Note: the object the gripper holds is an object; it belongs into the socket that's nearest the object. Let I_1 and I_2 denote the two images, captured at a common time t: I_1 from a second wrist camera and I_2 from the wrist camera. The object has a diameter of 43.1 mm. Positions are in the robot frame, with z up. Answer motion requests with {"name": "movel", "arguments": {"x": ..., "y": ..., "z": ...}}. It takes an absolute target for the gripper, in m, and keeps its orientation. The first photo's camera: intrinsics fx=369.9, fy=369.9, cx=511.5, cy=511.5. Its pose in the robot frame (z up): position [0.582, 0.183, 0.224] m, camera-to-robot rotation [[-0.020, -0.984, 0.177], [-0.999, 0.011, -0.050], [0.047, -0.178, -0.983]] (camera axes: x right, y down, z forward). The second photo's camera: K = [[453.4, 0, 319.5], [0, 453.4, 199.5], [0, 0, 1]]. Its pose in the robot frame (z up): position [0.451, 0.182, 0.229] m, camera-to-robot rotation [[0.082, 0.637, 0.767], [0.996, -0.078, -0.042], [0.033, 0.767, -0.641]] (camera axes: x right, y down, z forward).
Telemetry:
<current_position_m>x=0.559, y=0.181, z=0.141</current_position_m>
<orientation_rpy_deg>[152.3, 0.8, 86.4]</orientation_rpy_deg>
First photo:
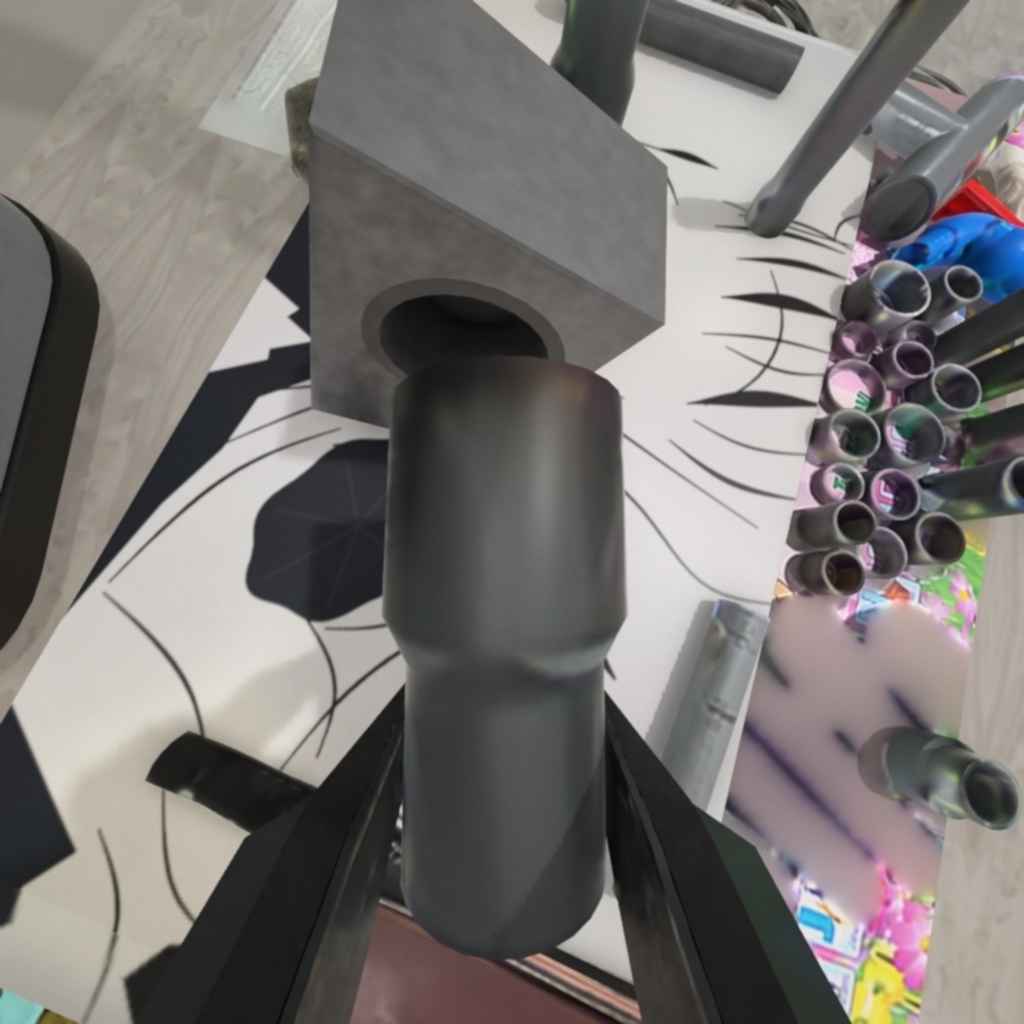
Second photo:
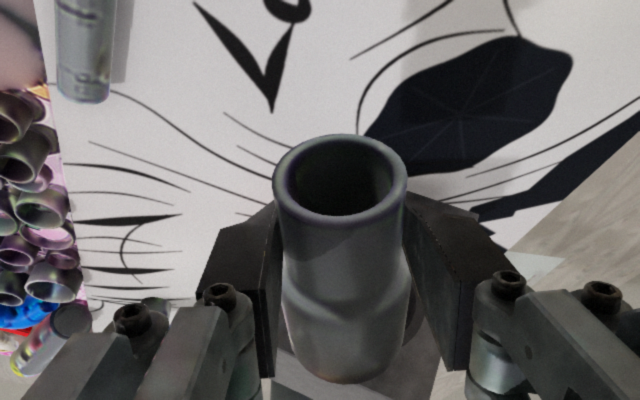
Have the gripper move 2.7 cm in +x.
{"name": "movel", "arguments": {"x": 0.586, "y": 0.181, "z": 0.141}}
